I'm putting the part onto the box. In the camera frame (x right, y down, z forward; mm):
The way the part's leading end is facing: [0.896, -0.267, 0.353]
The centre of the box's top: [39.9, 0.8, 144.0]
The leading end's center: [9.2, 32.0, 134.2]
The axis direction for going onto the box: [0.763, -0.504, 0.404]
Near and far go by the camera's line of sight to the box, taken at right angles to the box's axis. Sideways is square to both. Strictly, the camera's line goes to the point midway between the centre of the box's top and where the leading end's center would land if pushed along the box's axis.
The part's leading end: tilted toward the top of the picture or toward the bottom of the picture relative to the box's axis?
down

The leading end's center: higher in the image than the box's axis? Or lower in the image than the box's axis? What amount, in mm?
7.0 mm lower

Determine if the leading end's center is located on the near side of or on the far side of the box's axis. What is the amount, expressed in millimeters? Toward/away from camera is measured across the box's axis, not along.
10.1 mm to the far side
